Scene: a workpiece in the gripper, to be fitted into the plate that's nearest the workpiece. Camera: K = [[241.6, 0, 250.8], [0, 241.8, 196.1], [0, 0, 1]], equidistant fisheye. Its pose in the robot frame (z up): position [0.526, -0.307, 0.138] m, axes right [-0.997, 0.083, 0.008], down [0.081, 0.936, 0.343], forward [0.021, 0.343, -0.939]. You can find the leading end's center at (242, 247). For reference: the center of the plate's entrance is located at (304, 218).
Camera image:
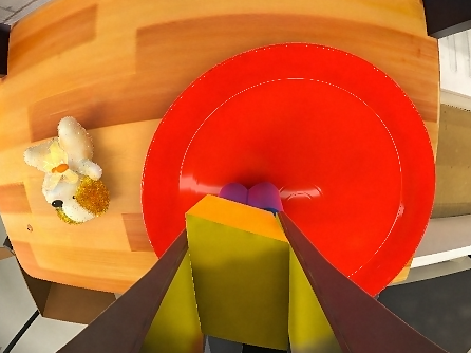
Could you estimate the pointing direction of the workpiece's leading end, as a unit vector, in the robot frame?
[0.04, 0.21, -0.98]

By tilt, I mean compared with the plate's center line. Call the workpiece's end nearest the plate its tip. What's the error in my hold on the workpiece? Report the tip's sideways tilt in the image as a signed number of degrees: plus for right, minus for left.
-4°

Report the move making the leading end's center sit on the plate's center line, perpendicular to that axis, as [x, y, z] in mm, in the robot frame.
[-33.2, 2.0, 0.0]

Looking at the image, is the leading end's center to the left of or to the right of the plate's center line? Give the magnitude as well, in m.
0.0325 m left

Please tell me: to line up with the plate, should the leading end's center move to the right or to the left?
Right

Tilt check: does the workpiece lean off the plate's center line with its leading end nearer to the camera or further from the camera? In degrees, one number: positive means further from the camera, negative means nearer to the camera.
+12

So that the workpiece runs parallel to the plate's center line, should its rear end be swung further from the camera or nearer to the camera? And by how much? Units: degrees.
12° further

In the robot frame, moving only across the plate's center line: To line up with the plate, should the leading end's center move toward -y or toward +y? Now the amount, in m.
0.0020 m +y
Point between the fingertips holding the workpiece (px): (237, 219)
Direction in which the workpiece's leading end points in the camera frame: [-0.03, -0.13, 0.99]
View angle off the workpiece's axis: 20°
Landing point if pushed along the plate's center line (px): (243, 219)
